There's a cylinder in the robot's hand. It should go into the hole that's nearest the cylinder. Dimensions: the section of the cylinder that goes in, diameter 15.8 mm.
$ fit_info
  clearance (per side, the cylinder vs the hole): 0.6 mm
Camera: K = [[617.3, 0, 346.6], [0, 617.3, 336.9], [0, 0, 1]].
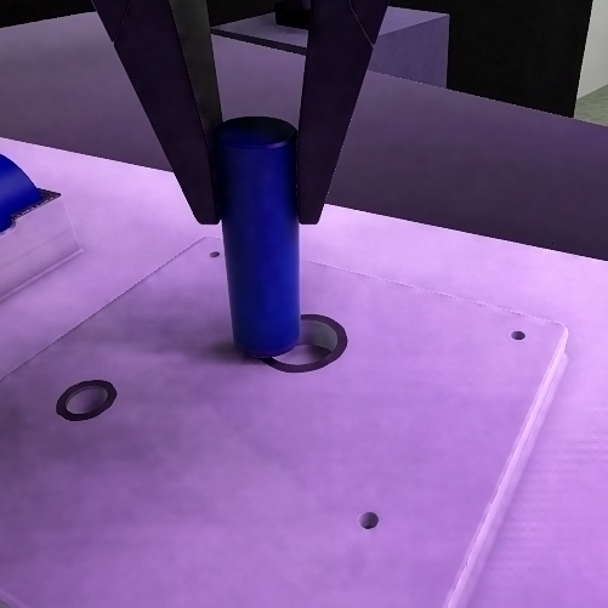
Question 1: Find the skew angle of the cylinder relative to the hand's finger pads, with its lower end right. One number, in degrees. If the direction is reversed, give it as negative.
-1.2

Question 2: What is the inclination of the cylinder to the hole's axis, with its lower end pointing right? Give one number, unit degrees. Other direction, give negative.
-4.9

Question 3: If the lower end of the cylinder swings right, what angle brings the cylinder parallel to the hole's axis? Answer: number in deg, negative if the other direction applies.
+4.9

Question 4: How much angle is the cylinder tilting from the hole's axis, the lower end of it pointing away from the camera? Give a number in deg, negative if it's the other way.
+1.8

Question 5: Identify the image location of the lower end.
(267, 337)

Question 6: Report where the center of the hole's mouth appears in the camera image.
(301, 341)

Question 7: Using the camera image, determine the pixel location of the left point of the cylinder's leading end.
(232, 339)

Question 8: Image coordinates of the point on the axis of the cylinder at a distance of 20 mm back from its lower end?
(263, 265)

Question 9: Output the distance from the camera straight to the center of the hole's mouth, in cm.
14.7 cm

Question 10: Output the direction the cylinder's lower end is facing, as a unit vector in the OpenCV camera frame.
[-0.04, 0.78, 0.63]

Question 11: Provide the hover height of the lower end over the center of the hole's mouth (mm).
2

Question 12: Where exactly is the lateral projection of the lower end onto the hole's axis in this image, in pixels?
(300, 334)

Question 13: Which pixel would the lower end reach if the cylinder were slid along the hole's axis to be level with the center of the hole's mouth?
(268, 343)

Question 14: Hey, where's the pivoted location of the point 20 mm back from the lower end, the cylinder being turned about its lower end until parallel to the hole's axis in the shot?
(255, 264)
